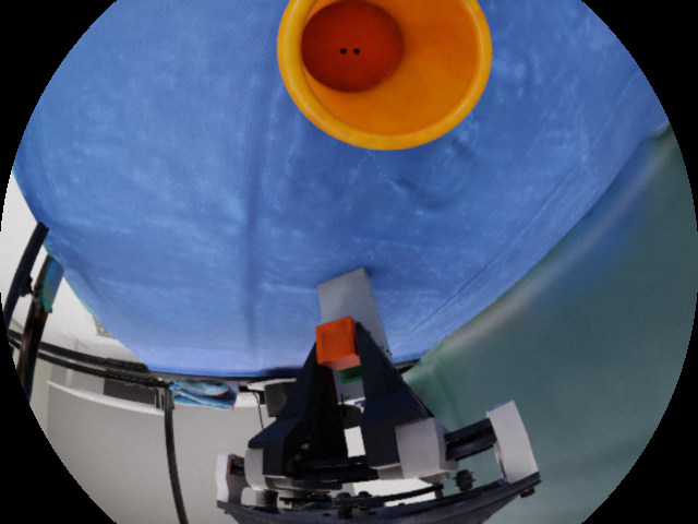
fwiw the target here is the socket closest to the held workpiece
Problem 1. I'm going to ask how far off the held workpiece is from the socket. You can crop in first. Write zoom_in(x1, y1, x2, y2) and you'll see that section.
zoom_in(300, 300, 410, 410)
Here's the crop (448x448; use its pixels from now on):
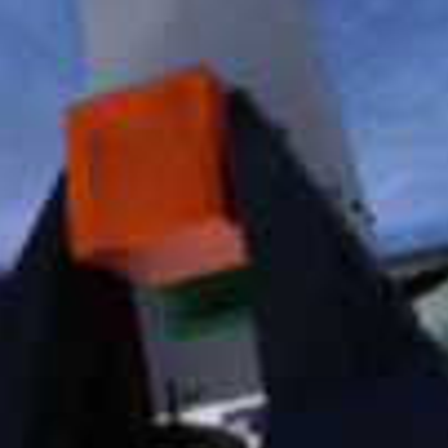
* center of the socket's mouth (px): (232, 244)
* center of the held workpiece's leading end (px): (208, 201)
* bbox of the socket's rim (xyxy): [159, 163, 312, 324]
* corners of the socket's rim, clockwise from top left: (159, 200), (281, 163), (312, 290), (183, 324)
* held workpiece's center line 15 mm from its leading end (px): (167, 177)
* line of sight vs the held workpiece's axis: 29.8°
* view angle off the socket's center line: 21.4°
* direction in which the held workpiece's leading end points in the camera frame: [0.44, 0.54, 0.72]
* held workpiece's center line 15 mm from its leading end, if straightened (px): (173, 183)
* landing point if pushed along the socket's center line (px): (259, 227)

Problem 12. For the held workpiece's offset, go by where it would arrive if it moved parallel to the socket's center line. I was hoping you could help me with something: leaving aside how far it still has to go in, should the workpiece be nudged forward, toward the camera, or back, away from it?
back

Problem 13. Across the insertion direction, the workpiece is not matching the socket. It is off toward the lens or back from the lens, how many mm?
Toward the lens, 3.5 mm.

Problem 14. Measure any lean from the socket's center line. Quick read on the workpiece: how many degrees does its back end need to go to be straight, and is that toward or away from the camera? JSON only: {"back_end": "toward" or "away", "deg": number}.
{"back_end": "toward", "deg": 5.9}

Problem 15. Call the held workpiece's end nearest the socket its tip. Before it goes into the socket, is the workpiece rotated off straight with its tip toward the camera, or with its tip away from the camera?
It's rotated with its tip toward the camera.

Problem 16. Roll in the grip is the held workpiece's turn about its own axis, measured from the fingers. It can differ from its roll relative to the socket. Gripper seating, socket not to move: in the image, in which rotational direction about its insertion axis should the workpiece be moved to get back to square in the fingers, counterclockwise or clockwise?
Counterclockwise

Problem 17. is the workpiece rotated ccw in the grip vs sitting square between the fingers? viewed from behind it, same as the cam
no
